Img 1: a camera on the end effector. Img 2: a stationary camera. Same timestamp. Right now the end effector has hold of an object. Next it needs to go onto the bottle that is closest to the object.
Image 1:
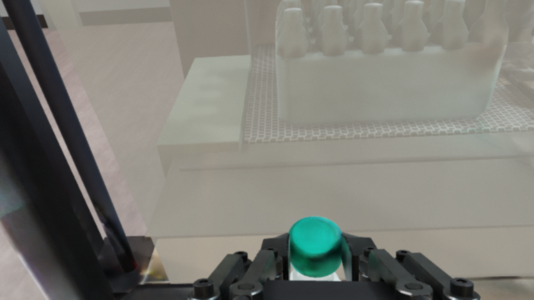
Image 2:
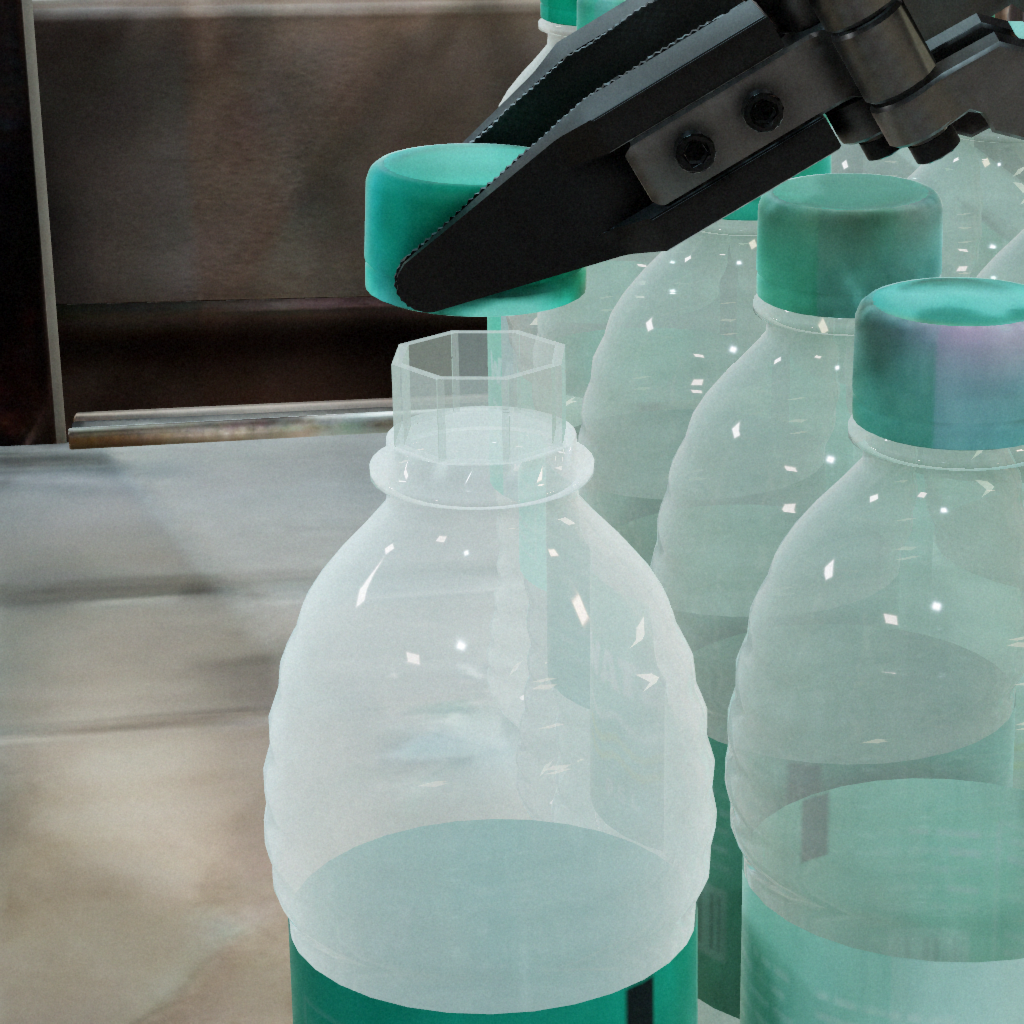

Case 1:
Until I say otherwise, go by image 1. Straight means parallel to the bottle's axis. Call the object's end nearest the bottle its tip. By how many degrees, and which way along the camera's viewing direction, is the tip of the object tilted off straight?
2.1° away from the camera

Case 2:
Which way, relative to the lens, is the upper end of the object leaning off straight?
Toward the lens

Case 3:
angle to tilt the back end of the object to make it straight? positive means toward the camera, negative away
-2.1°

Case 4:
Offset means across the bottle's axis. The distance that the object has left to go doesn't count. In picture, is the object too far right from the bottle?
Yes

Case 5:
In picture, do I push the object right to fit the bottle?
No

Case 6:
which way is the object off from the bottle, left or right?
right
